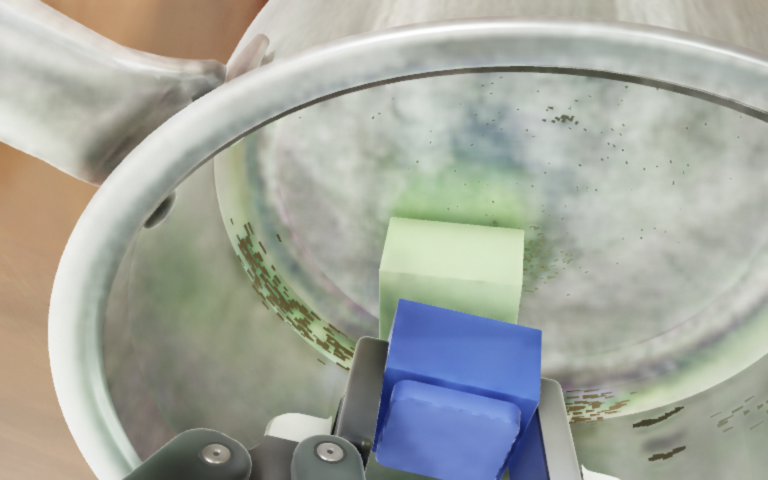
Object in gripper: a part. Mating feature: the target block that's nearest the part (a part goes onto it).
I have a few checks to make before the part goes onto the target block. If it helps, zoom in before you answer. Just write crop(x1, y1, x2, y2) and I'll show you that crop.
crop(330, 170, 640, 480)
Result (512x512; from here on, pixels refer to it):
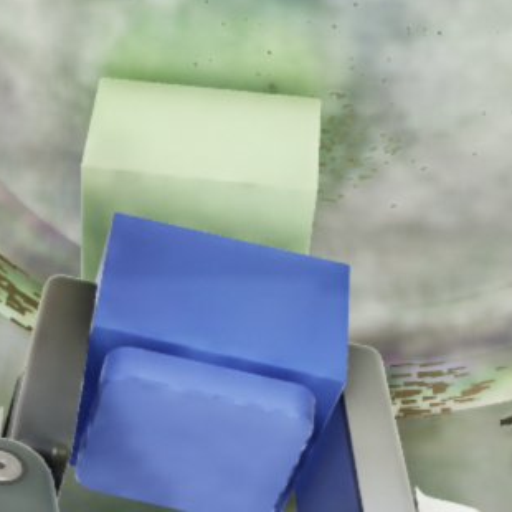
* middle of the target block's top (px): (192, 261)
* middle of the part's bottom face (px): (206, 309)
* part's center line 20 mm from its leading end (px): (191, 431)
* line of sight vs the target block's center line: 45°
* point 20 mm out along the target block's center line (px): (179, 370)
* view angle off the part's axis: 51°
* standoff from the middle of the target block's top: 6.5 mm
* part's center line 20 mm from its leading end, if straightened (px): (194, 425)
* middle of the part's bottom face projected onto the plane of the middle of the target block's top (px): (210, 276)
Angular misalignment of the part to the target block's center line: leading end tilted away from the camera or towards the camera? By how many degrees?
towards, 4°
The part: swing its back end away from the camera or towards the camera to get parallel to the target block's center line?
towards
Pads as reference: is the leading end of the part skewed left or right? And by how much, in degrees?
right, 1°
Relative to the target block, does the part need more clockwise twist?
No.
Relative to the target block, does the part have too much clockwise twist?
Yes.
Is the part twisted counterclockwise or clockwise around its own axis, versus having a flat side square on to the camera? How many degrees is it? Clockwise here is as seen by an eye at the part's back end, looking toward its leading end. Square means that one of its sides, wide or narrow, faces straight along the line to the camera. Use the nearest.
clockwise, 8°
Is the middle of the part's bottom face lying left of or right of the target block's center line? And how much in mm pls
right, 2.7 mm
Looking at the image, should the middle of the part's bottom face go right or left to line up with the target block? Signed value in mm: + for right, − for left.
-2.7
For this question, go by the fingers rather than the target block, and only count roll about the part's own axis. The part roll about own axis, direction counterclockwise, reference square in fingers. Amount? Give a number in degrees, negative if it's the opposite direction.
1
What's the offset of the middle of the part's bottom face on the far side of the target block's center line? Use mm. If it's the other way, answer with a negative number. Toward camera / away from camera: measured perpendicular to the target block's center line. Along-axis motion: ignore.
2.5
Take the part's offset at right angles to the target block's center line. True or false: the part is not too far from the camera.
False
